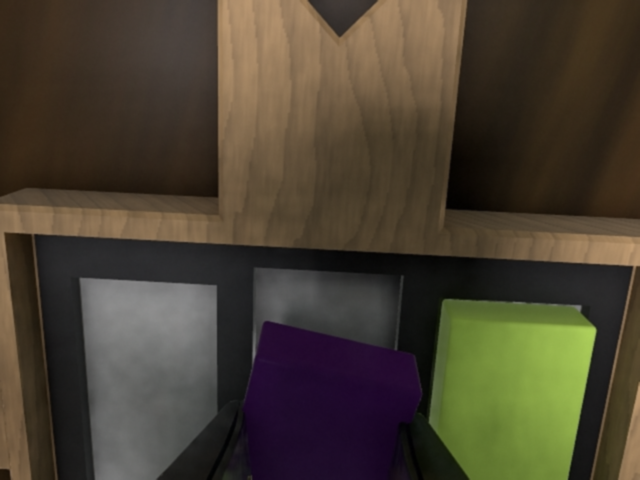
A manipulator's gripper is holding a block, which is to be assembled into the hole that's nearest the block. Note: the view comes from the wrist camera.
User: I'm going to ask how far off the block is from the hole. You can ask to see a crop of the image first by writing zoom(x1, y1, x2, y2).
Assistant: zoom(170, 170, 480, 480)
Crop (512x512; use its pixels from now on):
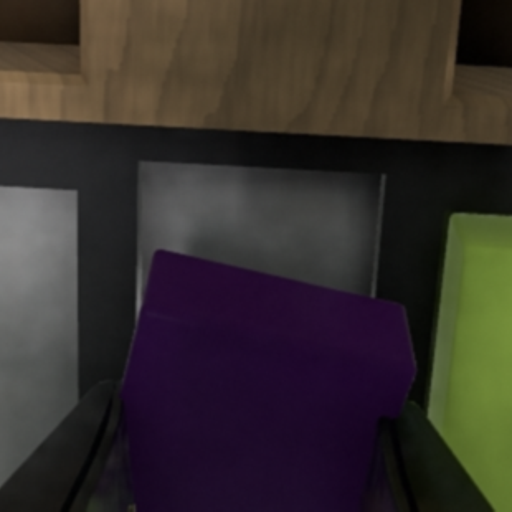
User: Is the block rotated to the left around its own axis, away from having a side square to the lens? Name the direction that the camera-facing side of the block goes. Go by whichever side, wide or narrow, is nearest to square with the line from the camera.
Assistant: no
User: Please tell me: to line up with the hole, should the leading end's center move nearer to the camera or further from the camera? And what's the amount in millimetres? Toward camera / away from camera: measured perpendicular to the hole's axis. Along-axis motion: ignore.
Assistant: nearer, 4.6 mm
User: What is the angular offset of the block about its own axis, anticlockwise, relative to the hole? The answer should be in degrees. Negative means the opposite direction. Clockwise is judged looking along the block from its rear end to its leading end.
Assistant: -12
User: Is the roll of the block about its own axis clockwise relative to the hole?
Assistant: yes
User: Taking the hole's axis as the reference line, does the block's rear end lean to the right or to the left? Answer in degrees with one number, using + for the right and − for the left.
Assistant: 1
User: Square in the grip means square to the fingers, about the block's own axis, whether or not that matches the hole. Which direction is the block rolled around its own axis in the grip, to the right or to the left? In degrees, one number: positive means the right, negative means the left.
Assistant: 12
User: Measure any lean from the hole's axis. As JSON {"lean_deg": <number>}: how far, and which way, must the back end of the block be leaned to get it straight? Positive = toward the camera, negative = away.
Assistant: {"lean_deg": 8}
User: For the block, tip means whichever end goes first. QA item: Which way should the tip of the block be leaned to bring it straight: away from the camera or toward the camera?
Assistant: The tip should be leaned 8° away from the camera.
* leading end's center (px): [250, 373]
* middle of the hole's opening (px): [255, 280]
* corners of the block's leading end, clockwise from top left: [155, 244], [406, 302], [335, 488], [108, 439]
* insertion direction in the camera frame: [0.04, -0.27, 0.96]
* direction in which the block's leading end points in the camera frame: [0.04, -0.41, 0.91]
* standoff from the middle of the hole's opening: 13.9 mm
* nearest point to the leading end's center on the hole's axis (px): [251, 336]
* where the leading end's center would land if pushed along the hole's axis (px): [254, 314]
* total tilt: 8°
